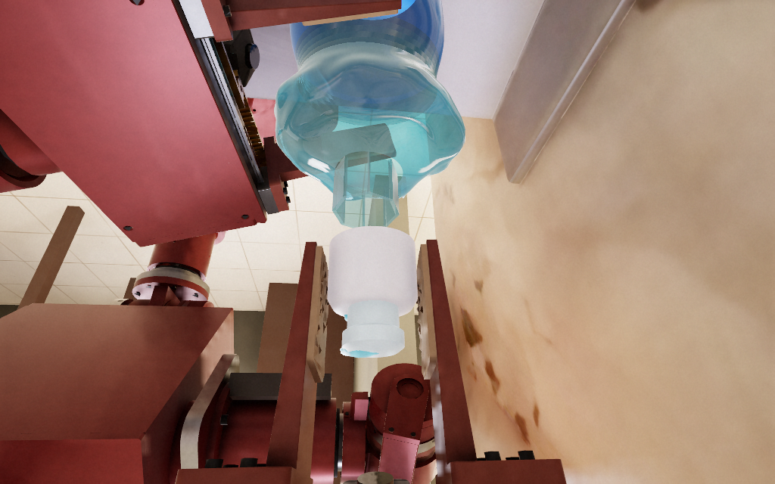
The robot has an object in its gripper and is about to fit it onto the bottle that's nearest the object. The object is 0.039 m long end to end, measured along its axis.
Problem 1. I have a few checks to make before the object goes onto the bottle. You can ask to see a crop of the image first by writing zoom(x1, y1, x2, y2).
zoom(260, 120, 520, 380)
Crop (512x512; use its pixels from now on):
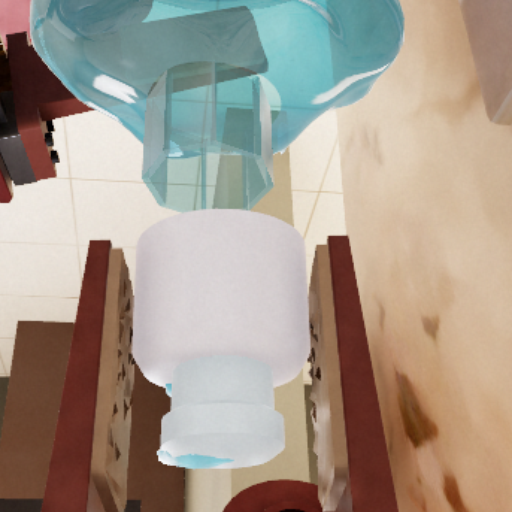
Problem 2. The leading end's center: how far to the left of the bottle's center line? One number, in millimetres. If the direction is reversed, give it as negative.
-2.4
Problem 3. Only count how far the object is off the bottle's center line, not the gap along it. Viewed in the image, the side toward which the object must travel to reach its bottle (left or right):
Left
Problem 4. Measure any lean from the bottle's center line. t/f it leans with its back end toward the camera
false
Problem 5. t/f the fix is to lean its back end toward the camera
true
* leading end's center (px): (221, 250)
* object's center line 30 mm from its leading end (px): (221, 411)
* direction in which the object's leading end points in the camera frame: [-0.02, -0.88, 0.47]
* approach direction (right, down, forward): [-0.02, -0.85, 0.53]
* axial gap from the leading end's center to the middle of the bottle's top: 15.7 mm
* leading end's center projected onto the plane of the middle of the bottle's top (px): (220, 181)
